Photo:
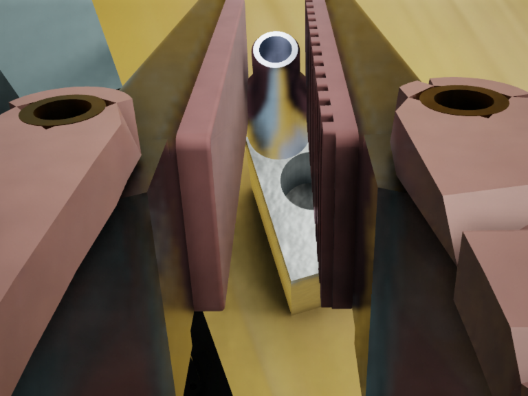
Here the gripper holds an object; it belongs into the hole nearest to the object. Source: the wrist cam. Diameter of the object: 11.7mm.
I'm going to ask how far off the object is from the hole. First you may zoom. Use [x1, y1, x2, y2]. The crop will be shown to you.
[140, 30, 390, 280]
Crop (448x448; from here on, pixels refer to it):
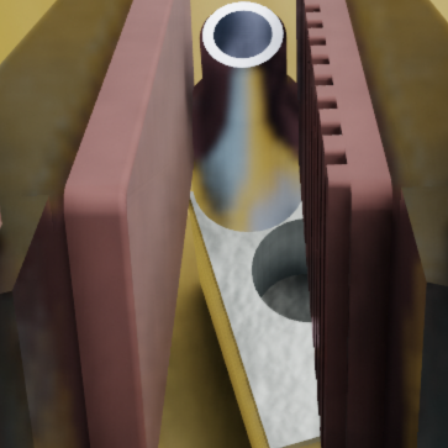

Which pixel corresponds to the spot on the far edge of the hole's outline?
(309, 218)

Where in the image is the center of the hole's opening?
(309, 269)

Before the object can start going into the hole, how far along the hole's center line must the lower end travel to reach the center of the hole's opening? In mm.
17.4 mm

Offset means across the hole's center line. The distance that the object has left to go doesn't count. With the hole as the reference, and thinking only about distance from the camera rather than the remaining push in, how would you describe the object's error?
Further from the camera than the target

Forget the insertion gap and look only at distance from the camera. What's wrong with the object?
Too far from the camera.

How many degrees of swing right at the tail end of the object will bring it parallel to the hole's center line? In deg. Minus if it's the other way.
0

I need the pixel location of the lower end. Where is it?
(249, 184)

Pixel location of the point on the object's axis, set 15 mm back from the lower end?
(245, 102)

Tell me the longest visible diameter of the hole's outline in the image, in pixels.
117

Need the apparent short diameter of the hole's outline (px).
104

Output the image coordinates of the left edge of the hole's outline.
(251, 269)

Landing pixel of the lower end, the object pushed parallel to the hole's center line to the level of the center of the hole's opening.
(252, 260)

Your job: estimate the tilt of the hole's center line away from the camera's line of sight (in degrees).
27

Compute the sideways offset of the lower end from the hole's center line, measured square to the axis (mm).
6.8

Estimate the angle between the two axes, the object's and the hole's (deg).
1
